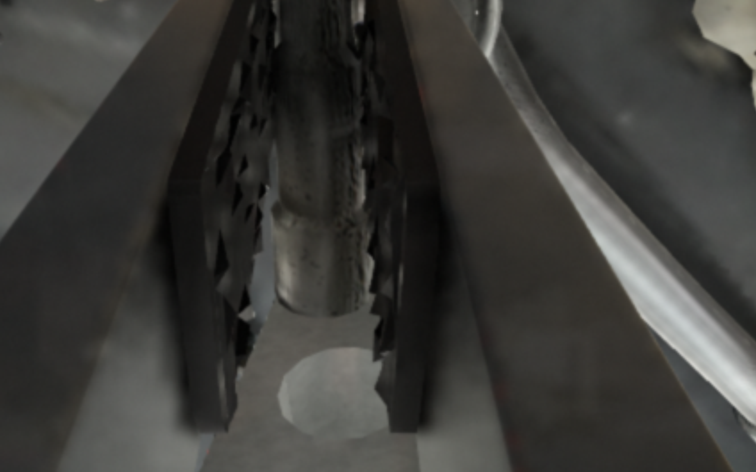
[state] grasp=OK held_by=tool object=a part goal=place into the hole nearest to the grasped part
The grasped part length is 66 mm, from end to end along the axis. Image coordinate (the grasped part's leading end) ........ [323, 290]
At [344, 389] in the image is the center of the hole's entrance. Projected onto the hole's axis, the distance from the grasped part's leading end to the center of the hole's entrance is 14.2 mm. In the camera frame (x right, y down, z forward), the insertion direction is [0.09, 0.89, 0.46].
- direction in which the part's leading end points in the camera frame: [0.02, 0.89, 0.46]
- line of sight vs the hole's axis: 46°
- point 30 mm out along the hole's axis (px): [323, 212]
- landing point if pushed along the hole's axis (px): [332, 366]

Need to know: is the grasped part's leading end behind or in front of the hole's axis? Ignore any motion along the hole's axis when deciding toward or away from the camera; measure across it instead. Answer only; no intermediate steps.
behind

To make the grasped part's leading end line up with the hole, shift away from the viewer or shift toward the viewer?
toward

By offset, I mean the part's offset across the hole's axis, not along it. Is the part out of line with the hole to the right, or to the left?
left

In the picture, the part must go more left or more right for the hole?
More right

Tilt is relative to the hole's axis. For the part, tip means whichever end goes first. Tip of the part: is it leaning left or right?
Left.

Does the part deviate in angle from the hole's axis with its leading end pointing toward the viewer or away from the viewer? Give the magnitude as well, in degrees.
1° away
